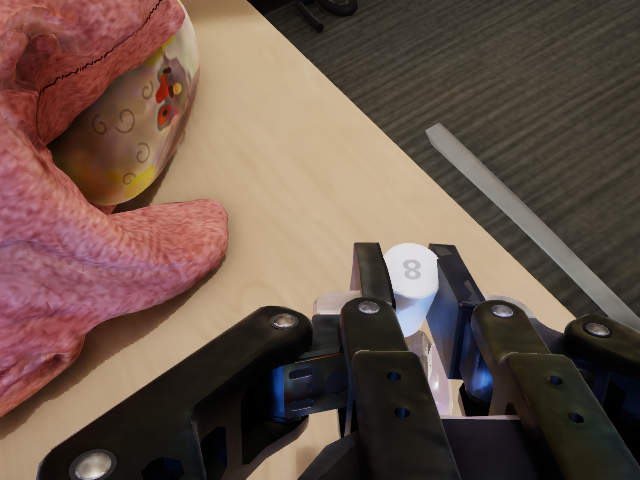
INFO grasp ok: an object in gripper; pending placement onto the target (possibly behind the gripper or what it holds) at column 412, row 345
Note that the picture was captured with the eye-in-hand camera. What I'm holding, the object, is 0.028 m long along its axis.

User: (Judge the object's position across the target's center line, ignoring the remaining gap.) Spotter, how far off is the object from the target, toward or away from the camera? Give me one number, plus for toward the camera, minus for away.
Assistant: +2.8 mm
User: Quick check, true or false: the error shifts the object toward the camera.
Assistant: True
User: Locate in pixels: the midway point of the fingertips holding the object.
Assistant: [401, 272]
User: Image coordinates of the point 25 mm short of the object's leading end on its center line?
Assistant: [410, 273]
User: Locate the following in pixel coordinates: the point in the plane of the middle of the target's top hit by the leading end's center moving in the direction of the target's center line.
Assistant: [401, 353]
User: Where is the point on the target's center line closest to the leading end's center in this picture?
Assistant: [408, 301]
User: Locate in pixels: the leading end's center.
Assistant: [396, 310]
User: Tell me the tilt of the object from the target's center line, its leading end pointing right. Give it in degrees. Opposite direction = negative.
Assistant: -12
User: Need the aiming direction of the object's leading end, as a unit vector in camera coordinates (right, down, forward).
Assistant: [-0.04, 0.51, 0.86]
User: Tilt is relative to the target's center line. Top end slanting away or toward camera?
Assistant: toward
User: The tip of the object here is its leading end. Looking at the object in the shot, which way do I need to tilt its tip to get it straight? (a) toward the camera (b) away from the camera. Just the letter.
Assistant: a
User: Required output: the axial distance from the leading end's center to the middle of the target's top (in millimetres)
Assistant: 31.9 mm
